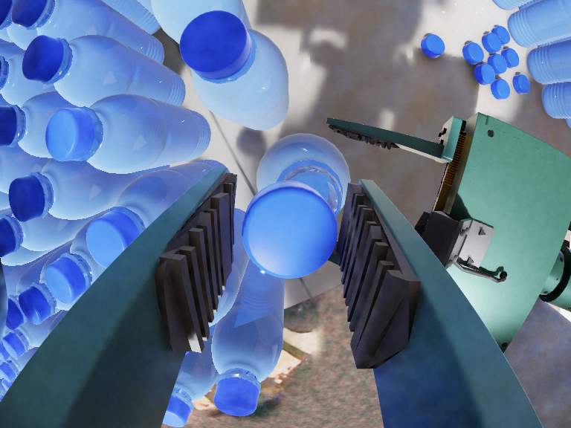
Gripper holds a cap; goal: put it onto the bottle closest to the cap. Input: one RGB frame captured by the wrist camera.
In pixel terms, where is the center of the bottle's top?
(311, 201)
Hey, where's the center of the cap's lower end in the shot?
(287, 224)
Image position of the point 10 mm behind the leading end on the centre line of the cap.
(289, 232)
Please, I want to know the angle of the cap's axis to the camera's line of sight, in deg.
14.8 degrees
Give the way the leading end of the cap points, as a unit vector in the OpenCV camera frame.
[-0.05, -0.21, 0.98]
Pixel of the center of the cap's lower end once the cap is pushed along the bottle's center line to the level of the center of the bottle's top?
(288, 211)
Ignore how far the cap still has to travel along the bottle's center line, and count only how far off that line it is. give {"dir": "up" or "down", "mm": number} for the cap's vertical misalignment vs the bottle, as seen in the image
{"dir": "down", "mm": 4}
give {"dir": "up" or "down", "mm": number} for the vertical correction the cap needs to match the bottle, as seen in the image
{"dir": "up", "mm": 4}
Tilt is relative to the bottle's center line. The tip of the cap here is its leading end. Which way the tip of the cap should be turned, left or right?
It should be turned to the right.
